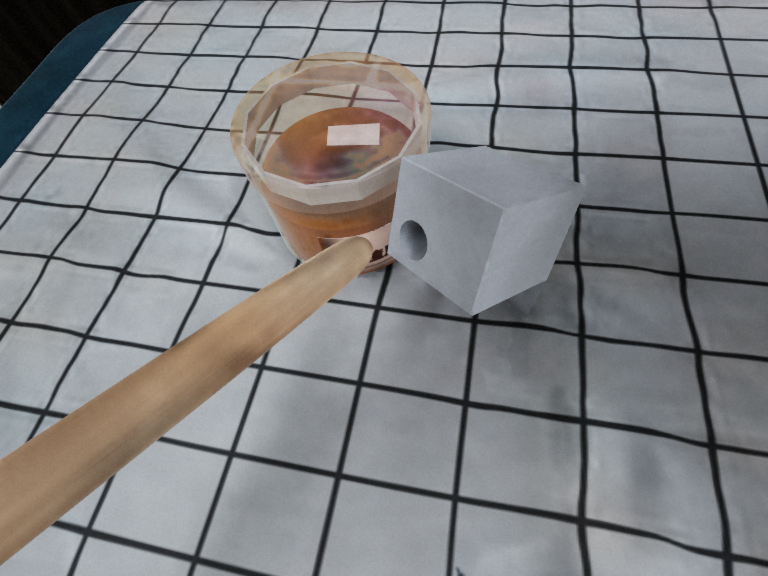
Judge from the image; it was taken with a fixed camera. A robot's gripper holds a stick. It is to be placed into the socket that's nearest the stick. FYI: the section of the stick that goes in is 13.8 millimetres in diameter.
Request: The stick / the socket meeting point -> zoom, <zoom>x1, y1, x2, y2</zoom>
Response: <zoom>220, 130, 510, 420</zoom>
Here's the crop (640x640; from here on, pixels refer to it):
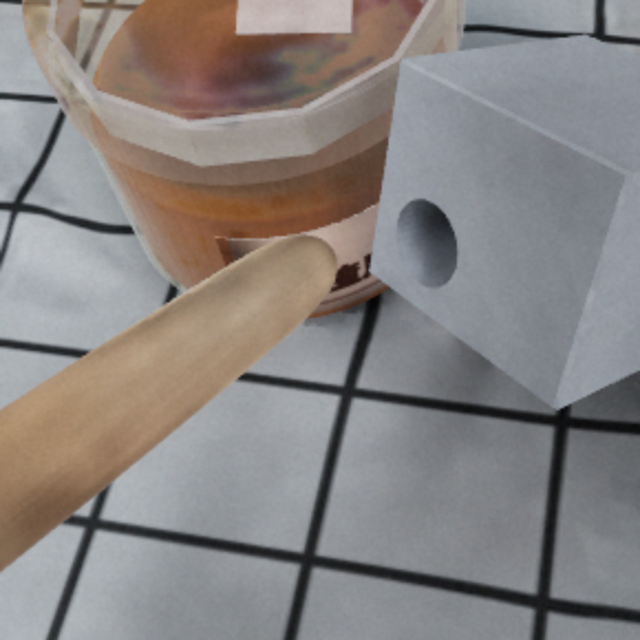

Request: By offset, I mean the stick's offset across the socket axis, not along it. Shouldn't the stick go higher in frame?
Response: No

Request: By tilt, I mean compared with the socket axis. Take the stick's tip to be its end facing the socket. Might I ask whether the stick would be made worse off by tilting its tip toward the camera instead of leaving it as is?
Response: No

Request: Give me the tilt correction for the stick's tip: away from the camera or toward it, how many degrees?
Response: Toward the camera, 7°

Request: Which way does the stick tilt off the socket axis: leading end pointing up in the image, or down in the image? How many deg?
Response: up, 16 deg

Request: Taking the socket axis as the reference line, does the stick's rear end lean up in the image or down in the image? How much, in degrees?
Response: down, 16 deg

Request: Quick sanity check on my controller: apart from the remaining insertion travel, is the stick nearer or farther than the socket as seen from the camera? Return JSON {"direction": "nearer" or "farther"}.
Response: {"direction": "farther"}
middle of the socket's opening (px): [425, 244]
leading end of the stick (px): [321, 255]
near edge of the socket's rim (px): [455, 236]
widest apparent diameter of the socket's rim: 91 px
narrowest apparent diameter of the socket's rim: 59 px
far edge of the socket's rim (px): [398, 251]
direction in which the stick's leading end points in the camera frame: [0.60, -0.52, 0.61]
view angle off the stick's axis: 51 deg
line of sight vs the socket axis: 50 deg
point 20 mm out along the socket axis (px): [327, 272]
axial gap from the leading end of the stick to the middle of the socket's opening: 18.7 mm
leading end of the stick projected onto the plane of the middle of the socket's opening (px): [412, 230]
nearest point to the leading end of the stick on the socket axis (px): [334, 270]
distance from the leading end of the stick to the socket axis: 3.5 mm
